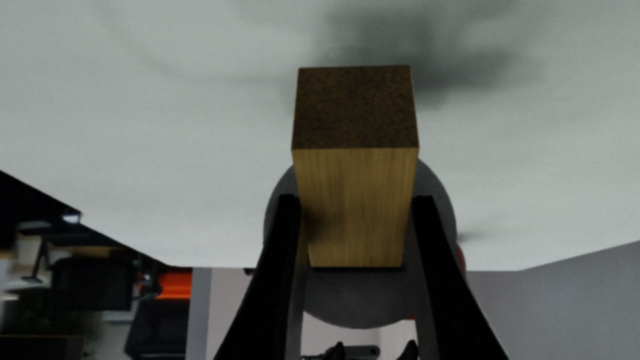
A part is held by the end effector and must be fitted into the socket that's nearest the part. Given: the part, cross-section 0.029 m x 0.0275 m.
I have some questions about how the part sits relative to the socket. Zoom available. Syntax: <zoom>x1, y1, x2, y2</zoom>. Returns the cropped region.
<zoom>190, 60, 490, 360</zoom>
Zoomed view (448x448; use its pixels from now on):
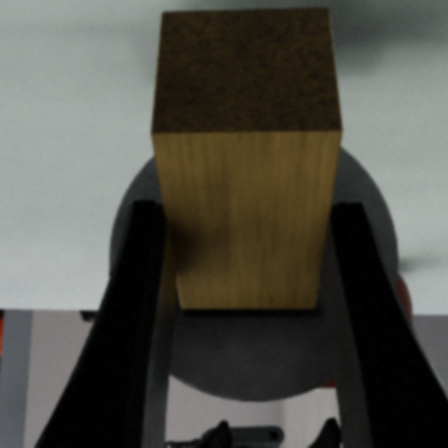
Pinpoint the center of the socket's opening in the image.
(251, 251)
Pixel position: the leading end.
(247, 253)
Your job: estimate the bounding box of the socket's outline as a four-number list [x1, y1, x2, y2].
[183, 187, 323, 317]
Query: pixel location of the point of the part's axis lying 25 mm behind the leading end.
(246, 187)
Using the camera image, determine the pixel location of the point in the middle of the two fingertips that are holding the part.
(247, 230)
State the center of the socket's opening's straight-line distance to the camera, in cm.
17.5 cm
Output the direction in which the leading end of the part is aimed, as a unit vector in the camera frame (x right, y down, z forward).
[0.06, 0.59, 0.80]
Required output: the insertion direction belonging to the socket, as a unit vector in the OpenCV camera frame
[0.07, 0.28, 0.96]
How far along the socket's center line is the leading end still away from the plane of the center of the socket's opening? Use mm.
Unclear when looking along the axis: about 4 to 22 mm. A look from the side would settle it.
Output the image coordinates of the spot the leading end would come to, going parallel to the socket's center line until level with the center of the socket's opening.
(247, 259)
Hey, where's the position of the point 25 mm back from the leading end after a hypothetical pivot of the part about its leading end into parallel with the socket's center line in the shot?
(246, 229)
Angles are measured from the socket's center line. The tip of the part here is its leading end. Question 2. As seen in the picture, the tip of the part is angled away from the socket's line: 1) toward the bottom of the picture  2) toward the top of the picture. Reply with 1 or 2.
1
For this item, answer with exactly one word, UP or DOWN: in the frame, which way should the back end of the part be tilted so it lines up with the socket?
DOWN
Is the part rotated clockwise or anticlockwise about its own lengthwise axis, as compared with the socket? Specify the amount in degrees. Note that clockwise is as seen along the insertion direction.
0°
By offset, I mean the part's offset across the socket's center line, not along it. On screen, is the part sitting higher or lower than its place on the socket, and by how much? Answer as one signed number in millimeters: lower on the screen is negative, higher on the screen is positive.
-2 mm
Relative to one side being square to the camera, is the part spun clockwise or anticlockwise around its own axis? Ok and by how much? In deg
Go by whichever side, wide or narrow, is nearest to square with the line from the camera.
0°
